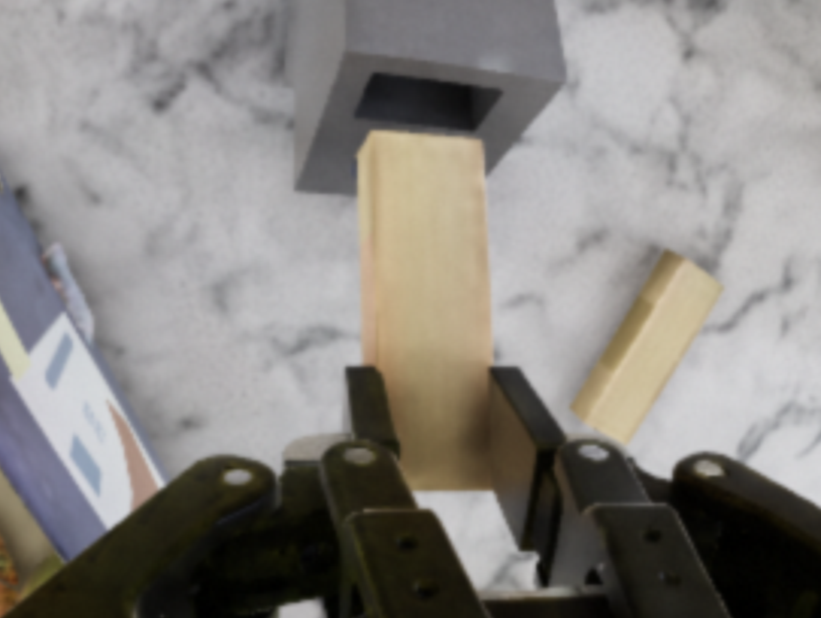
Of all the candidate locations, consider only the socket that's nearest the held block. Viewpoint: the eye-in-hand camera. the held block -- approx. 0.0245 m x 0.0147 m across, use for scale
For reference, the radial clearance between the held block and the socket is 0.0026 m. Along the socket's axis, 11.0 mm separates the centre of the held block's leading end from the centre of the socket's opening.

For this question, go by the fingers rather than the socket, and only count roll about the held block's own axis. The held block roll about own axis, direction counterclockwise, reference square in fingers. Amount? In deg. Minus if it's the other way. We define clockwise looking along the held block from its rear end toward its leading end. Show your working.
Across its leading end, its midline runs from (363, 142) to (471, 150)
Square in the fingers, that would run from (362, 144) to (473, 148)
So it's rolled about 7° clockwise
Answer: -7

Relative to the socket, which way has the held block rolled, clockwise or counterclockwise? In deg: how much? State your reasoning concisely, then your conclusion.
Across its leading end, its midline runs from (363, 142) to (471, 150)
Matched to the socket, that would run from (363, 141) to (471, 150)
So it's rolled about 1° counterclockwise
Answer: 1° counterclockwise

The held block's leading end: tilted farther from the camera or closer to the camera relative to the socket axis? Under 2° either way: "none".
Closer

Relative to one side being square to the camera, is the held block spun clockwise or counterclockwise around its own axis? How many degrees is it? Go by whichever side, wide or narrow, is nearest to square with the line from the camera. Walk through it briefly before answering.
Across its leading end, its midline runs from (363, 142) to (471, 150)
Square to the camera, that would run from (362, 148) to (474, 144)
So it's rolled about 17° clockwise
Answer: 17° clockwise

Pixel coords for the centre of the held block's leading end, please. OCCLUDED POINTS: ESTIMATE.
(418, 145)

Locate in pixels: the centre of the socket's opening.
(427, 103)

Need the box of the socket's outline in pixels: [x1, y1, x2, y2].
[352, 72, 505, 132]

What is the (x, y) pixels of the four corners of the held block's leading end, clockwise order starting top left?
(370, 129), (483, 138), (461, 161), (356, 154)

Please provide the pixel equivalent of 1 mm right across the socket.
4.5

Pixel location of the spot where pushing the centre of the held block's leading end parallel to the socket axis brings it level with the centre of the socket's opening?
(415, 103)

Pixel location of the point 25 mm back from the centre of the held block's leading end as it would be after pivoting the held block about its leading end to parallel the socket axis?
(424, 251)
